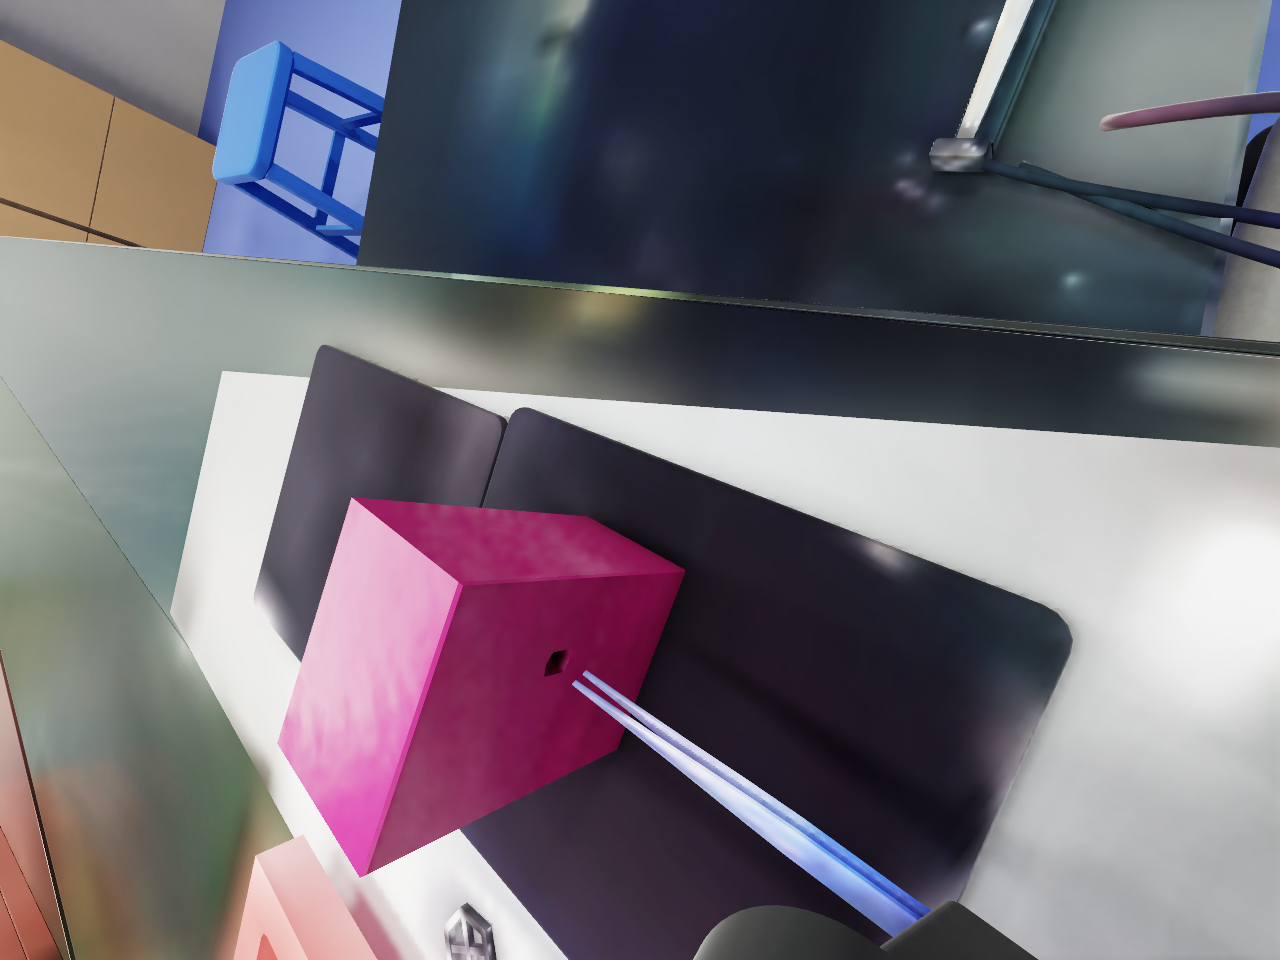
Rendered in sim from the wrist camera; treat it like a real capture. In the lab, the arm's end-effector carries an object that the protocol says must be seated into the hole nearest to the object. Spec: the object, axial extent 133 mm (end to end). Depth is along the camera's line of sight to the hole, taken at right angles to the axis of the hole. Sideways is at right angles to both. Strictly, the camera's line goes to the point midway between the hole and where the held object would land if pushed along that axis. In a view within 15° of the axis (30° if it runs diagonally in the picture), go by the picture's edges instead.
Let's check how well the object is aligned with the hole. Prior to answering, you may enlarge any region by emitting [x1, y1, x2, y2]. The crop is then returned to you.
[510, 600, 720, 810]
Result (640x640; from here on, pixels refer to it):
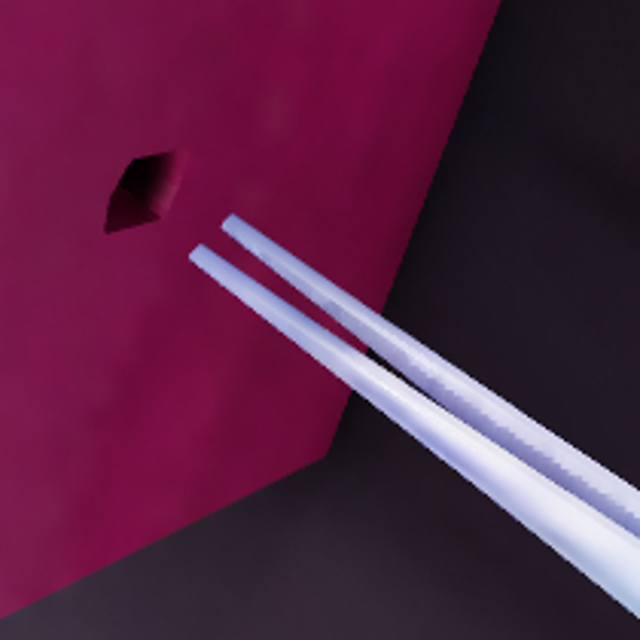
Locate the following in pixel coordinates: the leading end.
(210, 236)
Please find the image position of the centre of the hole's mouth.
(145, 190)
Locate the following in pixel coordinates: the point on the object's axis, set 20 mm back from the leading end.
(451, 416)
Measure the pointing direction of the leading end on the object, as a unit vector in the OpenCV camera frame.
[-0.81, -0.42, 0.42]
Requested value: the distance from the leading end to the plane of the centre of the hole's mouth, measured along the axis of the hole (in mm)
10 mm
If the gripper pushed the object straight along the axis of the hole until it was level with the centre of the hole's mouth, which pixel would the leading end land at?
(116, 162)
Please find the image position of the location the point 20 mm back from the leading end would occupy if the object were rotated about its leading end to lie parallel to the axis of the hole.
(435, 414)
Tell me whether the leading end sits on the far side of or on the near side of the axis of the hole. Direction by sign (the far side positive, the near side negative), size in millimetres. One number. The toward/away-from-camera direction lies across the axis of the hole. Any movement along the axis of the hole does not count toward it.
-5
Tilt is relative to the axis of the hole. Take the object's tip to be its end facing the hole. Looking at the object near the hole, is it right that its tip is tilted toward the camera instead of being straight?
Yes
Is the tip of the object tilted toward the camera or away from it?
toward
